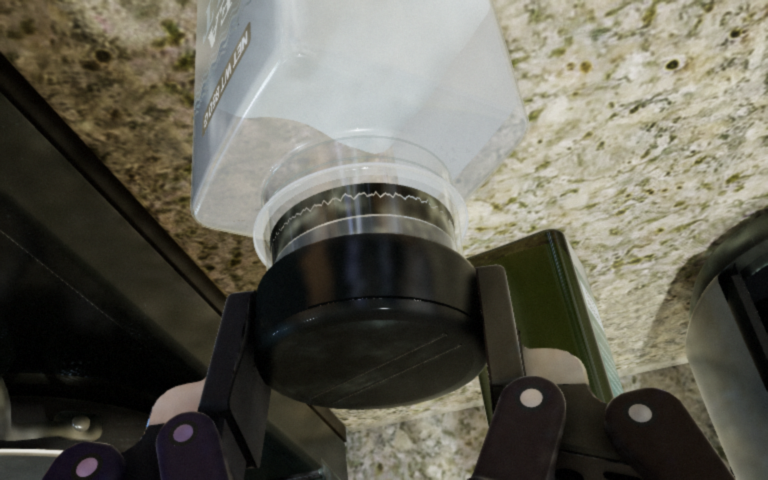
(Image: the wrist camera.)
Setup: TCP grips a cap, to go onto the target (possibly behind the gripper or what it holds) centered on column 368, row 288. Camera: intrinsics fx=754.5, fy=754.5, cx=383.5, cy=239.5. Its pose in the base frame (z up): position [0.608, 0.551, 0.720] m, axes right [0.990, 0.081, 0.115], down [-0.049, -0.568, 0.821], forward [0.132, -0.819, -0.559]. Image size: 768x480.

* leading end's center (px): (369, 294)
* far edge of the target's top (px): (374, 333)
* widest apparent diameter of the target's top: 199 px
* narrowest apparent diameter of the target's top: 101 px
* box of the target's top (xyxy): [269, 231, 466, 334]
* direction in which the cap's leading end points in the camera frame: [-0.06, -0.83, 0.56]
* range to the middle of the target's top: 18.7 cm
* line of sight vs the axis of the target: 59.5°
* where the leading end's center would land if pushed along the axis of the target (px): (368, 288)
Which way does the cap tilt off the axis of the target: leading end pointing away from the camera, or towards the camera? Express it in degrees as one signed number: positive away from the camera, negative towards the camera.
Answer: 0.0
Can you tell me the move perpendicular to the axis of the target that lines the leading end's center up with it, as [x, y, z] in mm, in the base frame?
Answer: [0.0, 0.2, 0.0]
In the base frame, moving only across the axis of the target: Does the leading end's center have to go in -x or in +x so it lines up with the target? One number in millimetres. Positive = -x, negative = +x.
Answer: 0.0
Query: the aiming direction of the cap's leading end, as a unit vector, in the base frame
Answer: [0.06, 0.01, -1.00]
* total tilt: 3.5°
